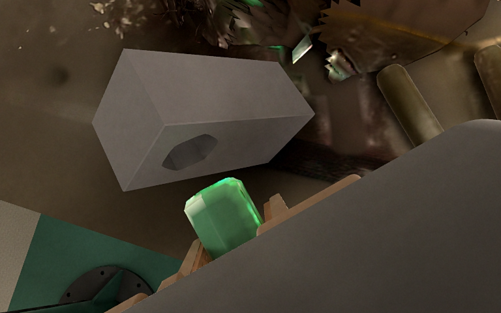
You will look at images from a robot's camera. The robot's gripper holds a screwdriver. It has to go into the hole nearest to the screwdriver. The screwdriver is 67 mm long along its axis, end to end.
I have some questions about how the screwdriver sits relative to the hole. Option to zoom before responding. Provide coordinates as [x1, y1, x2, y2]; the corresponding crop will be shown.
[110, 70, 310, 270]
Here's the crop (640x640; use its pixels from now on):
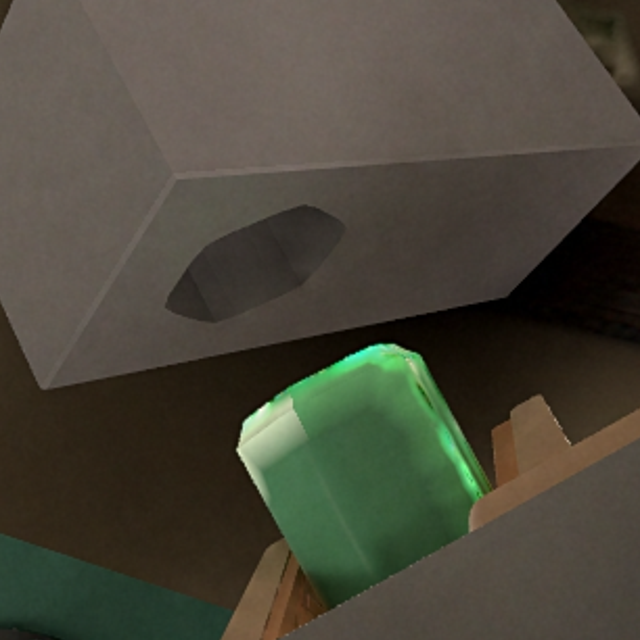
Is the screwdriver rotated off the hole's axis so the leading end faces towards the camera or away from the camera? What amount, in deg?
11° towards
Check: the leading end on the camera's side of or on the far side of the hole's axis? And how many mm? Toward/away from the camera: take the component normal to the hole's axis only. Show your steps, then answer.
Leading end at (317, 376), hole at (257, 266)
Gap along the axis ≈ 18.4 mm
Pushed straight in, it lands at (250, 254)
Its miss has a component of 14.1 px towards the camera
Scale that way ≈ 3.36 px/mm
Offset = 14.1 / 3.36 = 4.2 mm
Final answer: 4.2 mm to the camera's side
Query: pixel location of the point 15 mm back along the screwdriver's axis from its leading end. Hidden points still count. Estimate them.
(377, 487)
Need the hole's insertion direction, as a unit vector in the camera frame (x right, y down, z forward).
[-0.49, -0.80, 0.34]
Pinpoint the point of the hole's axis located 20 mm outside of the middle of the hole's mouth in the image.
(329, 396)
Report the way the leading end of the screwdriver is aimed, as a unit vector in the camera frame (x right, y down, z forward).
[-0.48, -0.86, 0.15]
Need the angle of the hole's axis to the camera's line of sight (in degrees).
65
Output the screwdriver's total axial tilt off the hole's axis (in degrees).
11
